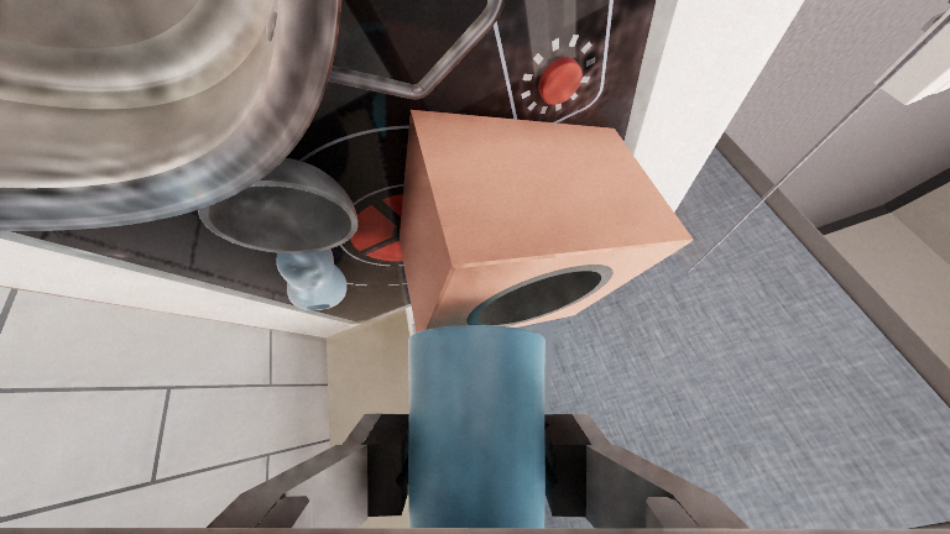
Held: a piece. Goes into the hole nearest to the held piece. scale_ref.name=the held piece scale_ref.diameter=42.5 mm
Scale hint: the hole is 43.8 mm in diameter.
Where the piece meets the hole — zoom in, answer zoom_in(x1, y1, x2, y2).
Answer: zoom_in(210, 34, 710, 534)
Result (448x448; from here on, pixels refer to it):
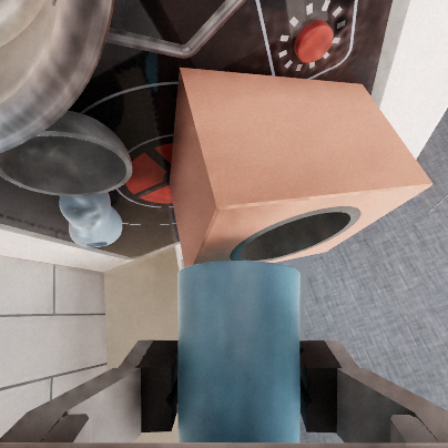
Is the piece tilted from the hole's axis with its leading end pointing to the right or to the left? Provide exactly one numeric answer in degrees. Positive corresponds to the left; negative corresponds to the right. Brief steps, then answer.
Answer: Leading end at (238, 275)
30 mm back along its center line: (238, 374)
If it were straight, that would be at (264, 370)
The difference has a component of 25.6 px to the left
At about 3.24 px/mm, that's 25.6 / 3.24 = 7.9 mm
Its tail end leans asin(7.9 / 30) = 15° that way, so its leading end points to the right
Answer: -15
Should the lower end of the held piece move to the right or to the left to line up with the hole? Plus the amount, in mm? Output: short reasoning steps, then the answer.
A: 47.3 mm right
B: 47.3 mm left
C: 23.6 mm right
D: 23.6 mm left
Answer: Leading end at (238, 275), hole at (294, 239)
Gap along the axis ≈ 7.7 mm
Pushed straight in, it lands at (233, 254)
Its miss has a component of 62.6 px to the left
Scale that way ≈ 2.65 px/mm
Offset = 62.6 / 2.65 = 23.6 mm
Answer: C
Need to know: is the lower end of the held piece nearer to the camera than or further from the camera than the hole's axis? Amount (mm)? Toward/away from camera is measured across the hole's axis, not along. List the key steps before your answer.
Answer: Leading end at (238, 275), hole at (294, 239)
Gap along the axis ≈ 7.7 mm
Pushed straight in, it lands at (233, 254)
Its miss has a component of 4.4 px nearer to the camera
Scale that way ≈ 0.7 px/mm
Offset = 4.4 / 0.7 = 6.3 mm
Answer: 6.3 mm nearer
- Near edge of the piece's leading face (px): (225, 260)
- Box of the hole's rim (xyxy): [239, 212, 350, 260]
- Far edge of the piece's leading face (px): (247, 284)
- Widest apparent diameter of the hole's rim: 117 px
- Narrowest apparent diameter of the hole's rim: 30 px
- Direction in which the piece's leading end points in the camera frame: [0.00, -0.90, 0.43]
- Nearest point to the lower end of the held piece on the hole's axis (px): (301, 258)
